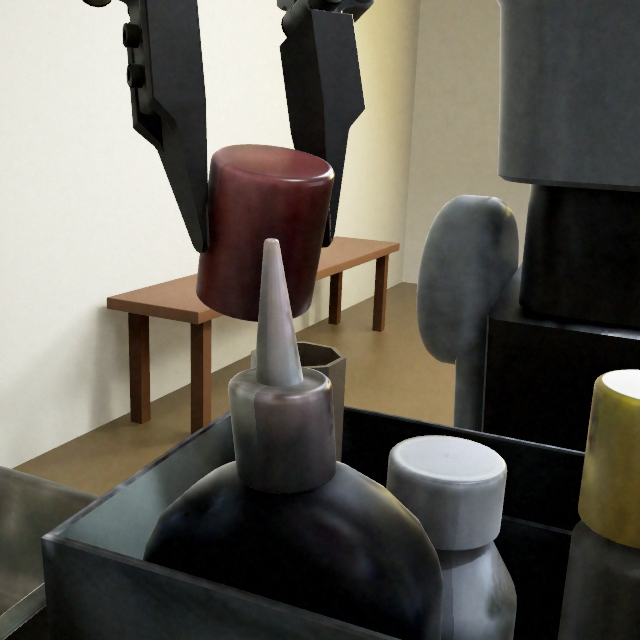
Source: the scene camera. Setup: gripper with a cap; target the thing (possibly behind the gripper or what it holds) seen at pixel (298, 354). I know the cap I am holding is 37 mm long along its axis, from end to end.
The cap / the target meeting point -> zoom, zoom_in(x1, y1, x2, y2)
zoom_in(90, 50, 420, 380)
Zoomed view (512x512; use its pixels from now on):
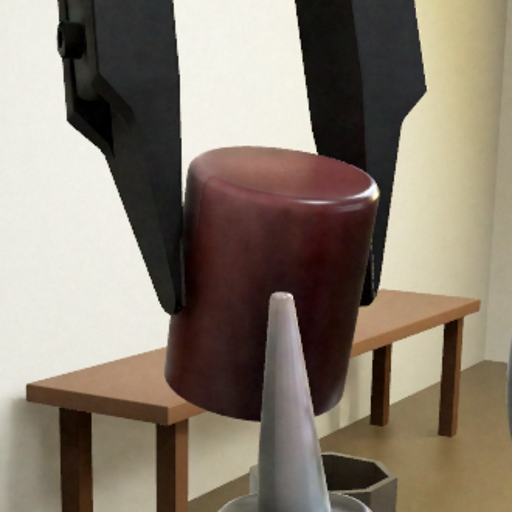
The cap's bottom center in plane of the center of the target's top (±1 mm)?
no
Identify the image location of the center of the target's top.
[323, 472]
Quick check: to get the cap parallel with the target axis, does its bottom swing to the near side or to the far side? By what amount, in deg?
12 deg to the near side
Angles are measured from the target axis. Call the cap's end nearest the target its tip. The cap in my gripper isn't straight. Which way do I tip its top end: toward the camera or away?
Away from the camera.
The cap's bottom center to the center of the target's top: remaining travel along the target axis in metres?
0.018 m
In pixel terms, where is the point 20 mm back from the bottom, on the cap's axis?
[268, 270]
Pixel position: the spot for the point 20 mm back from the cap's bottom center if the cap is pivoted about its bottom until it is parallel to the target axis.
[256, 263]
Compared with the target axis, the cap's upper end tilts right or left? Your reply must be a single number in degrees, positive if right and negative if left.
6
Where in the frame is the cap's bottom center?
[254, 381]
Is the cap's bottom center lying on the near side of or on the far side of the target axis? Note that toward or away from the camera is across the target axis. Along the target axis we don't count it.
near side
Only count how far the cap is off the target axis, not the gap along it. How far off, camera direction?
6 mm too close to the camera.
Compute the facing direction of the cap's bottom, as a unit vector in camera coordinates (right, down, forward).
[-0.15, 0.89, 0.44]
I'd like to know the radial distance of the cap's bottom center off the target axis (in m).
0.014
